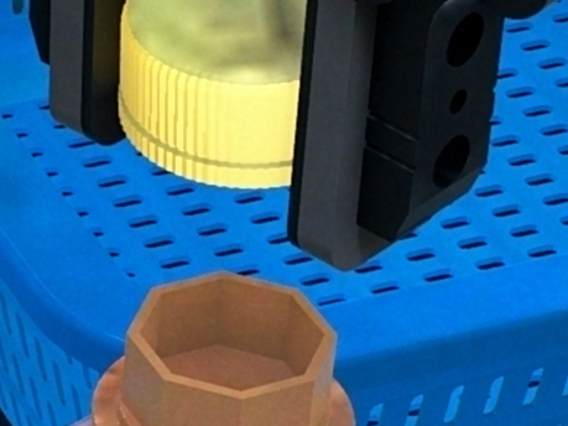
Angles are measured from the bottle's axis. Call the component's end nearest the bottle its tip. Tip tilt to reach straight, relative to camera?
2.1° toward the camera.

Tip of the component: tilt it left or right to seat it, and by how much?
Left by 4.2°
